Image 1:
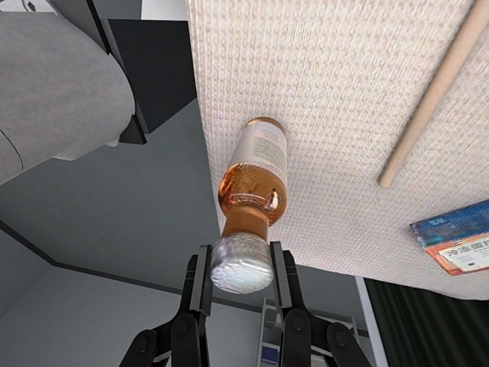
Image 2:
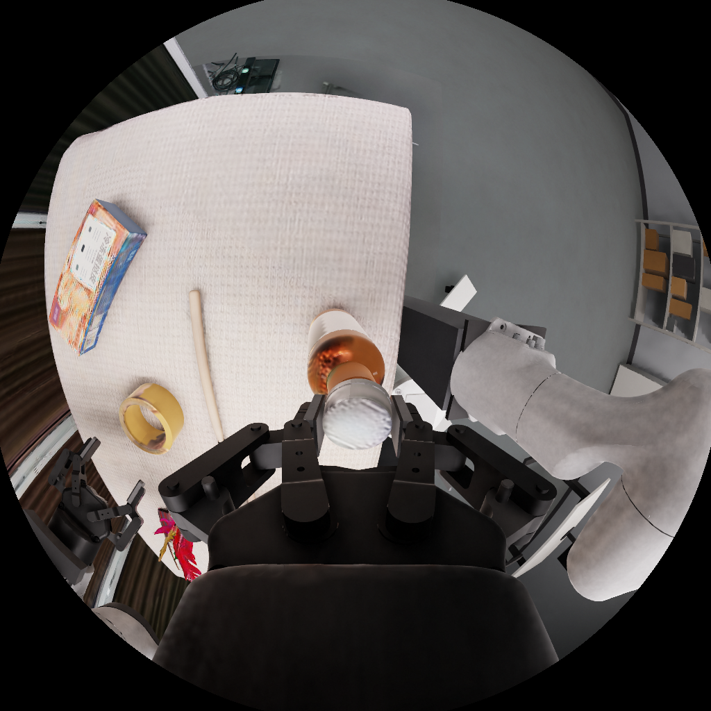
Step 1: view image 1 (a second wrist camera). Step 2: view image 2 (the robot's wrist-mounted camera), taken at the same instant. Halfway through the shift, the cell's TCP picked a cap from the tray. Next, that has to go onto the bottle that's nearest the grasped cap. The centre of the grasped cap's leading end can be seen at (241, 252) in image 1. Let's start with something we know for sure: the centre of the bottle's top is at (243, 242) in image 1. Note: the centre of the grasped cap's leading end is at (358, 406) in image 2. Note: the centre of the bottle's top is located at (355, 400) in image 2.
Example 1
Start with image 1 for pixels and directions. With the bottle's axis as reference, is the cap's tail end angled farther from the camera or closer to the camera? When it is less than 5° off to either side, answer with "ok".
Closer
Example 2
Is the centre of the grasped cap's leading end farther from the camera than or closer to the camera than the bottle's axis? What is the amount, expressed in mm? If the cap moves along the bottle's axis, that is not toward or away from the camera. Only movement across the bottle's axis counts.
0.0 mm
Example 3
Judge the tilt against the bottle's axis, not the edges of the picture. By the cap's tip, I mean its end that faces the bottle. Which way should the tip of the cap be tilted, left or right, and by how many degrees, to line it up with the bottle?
Right, 10 degrees
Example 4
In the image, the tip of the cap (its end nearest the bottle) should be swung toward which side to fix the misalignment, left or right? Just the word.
right
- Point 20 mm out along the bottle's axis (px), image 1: (237, 269)
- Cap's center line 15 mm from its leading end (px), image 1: (241, 272)
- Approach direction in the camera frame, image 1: [0.19, -0.64, 0.74]
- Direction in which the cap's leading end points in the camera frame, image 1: [0.00, -0.56, 0.83]
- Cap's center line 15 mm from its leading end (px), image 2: (358, 422)
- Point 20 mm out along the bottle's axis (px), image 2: (362, 417)
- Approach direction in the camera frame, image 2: [-0.19, -0.33, 0.93]
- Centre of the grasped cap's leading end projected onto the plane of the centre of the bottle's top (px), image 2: (355, 400)
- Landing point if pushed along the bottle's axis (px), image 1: (243, 242)
